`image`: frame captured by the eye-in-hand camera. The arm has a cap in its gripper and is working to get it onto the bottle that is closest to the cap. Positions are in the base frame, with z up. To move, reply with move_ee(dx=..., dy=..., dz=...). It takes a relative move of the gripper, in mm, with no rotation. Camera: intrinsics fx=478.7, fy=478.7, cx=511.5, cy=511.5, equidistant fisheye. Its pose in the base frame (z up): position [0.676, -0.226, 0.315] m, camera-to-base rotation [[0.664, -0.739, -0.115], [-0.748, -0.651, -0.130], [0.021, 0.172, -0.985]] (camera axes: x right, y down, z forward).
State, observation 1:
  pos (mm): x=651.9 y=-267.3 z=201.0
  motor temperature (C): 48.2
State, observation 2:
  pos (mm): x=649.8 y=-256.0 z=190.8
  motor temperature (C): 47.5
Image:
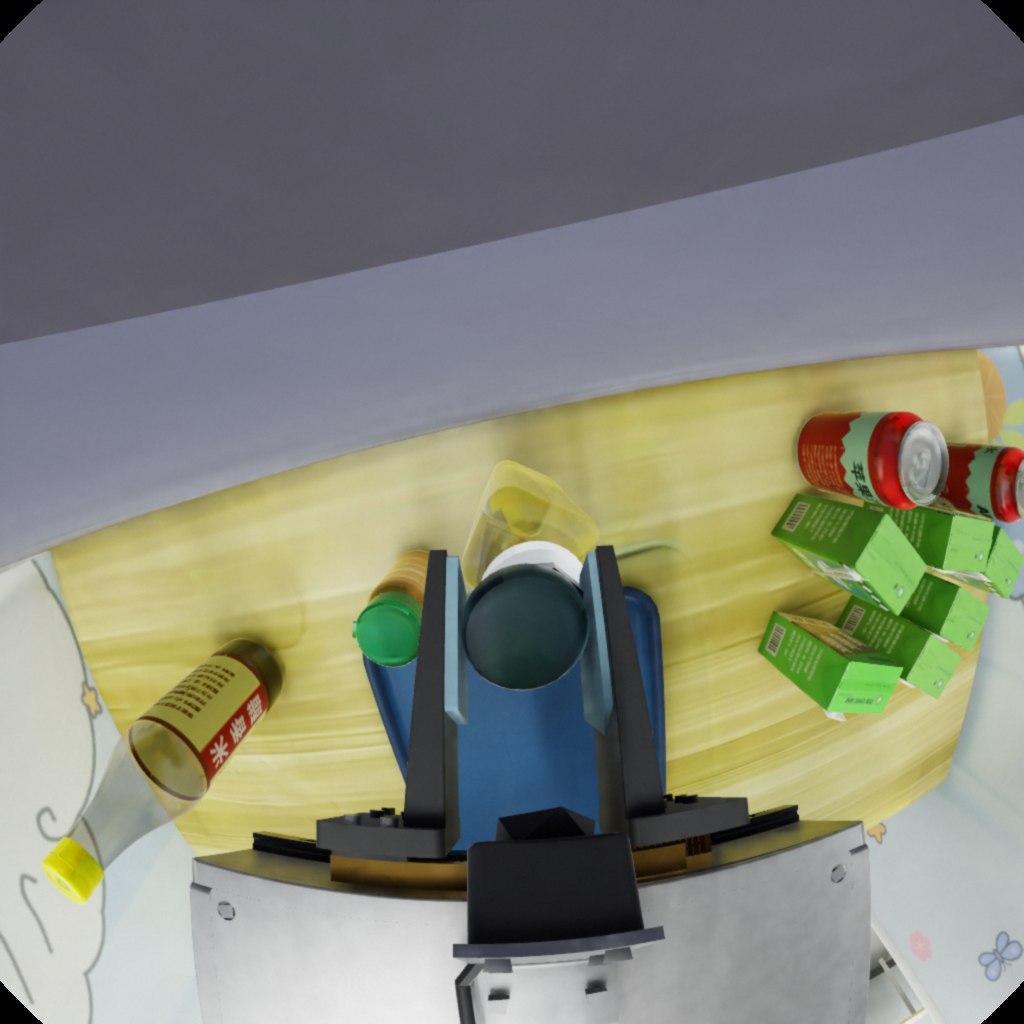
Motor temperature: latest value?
47.5 C

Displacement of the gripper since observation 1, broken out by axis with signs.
x=-2.1 y=11.3 z=-10.2

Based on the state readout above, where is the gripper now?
x=649.8 y=-256.0 z=190.8
